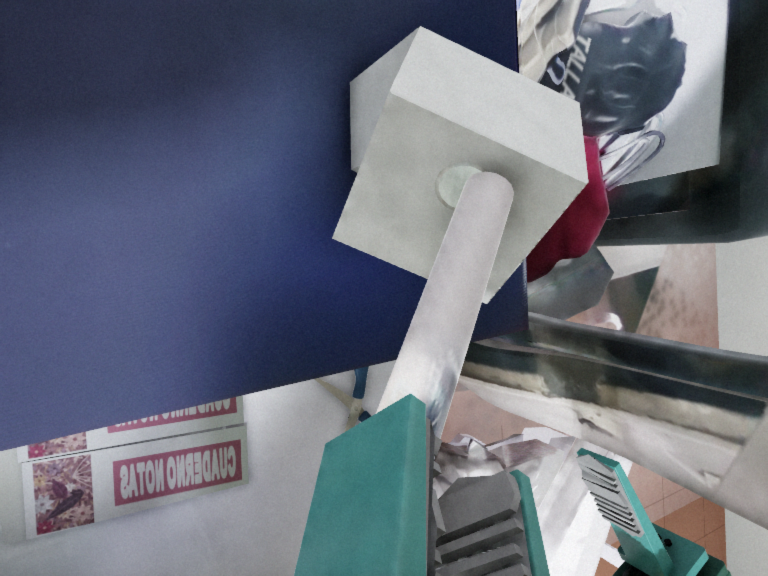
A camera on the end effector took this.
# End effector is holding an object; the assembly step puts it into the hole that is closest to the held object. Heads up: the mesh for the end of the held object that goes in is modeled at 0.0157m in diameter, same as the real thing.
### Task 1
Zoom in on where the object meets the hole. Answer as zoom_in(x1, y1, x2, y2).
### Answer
zoom_in(330, 130, 580, 380)
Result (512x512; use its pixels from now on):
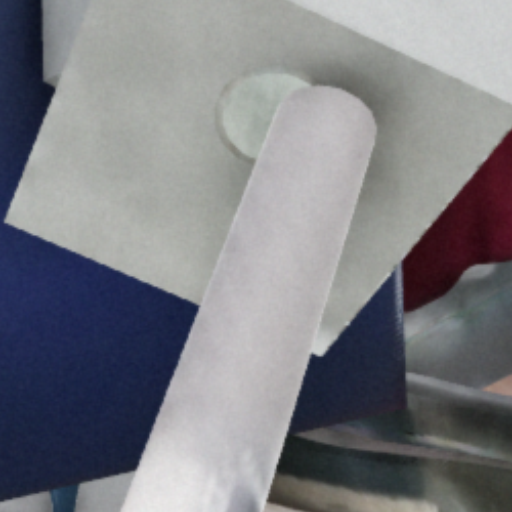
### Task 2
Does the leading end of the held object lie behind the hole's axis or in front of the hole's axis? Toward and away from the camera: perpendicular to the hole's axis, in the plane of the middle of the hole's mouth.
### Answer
In front
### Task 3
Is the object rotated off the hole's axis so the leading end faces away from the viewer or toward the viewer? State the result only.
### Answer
Toward
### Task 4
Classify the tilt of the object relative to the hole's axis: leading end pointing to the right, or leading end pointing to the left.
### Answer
Right
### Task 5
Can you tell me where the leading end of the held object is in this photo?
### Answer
(325, 125)
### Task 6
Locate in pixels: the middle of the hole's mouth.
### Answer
(275, 119)
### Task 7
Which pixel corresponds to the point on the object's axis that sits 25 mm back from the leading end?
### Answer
(285, 242)
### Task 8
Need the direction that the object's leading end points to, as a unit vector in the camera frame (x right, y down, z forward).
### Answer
[0.34, -0.77, 0.54]
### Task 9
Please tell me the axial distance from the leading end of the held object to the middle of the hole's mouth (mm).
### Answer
4.4
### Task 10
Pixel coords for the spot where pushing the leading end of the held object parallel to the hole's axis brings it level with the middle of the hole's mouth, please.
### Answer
(327, 110)
